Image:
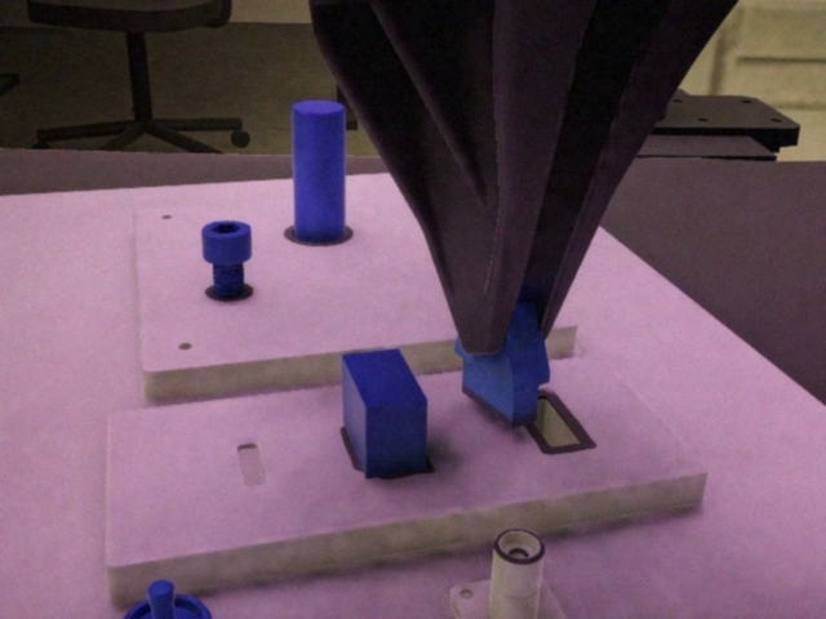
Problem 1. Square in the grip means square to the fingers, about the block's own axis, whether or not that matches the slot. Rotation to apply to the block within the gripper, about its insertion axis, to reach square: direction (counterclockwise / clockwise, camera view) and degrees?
clockwise, 4°
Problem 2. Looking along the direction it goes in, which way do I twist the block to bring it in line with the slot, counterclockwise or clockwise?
Twist it 16° clockwise.
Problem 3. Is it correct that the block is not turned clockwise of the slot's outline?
Yes
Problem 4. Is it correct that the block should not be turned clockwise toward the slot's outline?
No
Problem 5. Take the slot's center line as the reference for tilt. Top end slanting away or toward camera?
away
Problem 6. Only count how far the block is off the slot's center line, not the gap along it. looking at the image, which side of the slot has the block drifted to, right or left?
left
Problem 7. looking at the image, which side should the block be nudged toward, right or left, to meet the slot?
right
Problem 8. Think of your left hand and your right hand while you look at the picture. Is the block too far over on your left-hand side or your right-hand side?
It's too far over on the left-hand side.
